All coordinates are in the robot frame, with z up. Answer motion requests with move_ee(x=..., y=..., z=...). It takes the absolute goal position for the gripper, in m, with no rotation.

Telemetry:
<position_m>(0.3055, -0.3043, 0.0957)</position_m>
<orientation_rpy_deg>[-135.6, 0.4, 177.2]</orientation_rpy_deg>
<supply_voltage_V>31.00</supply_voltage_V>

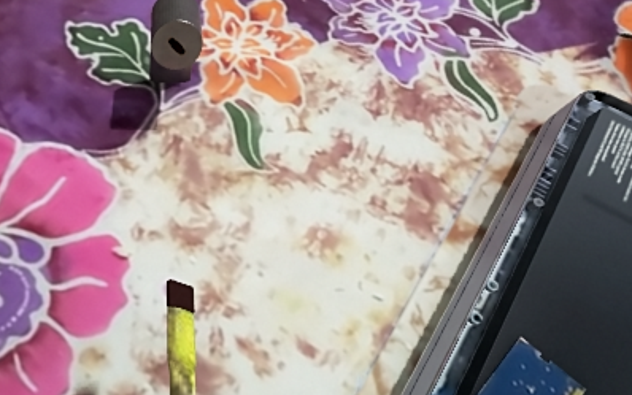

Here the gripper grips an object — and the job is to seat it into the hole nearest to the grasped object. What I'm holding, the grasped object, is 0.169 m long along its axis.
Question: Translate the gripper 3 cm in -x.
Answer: move_ee(x=0.2755, y=-0.3043, z=0.0957)
